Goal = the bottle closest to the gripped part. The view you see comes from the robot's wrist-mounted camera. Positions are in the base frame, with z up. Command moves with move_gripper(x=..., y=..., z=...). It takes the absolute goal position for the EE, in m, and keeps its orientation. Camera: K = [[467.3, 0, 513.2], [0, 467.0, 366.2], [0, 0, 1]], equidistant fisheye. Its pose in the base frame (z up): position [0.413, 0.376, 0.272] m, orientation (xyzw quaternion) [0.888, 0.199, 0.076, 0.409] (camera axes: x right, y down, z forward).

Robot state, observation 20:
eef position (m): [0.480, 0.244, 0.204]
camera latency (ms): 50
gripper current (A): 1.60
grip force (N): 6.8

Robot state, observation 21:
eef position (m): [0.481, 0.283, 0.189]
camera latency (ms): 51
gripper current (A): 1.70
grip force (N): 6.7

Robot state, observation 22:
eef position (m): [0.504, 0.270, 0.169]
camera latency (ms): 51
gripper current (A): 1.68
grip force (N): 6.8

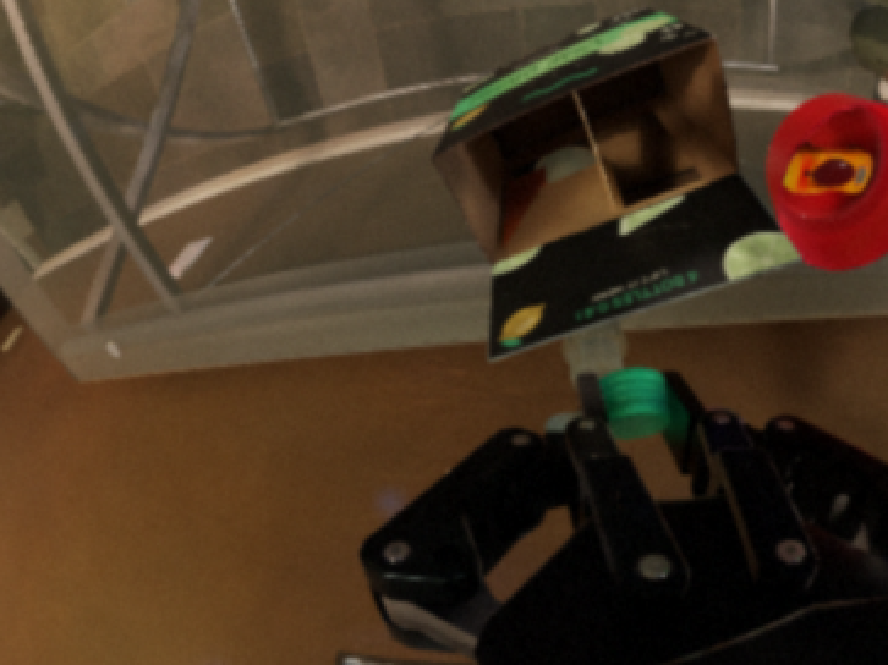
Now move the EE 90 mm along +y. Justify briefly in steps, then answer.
Now at [0.504, 0.270, 0.169]
Move by [0.000, 0.090, 0.000]
x: 0.504 + 0.000 = 0.504
y: 0.270 + 0.090 = 0.360
z: 0.169 + 0.000 = 0.169
Final answer: move_gripper(x=0.504, y=0.360, z=0.169)
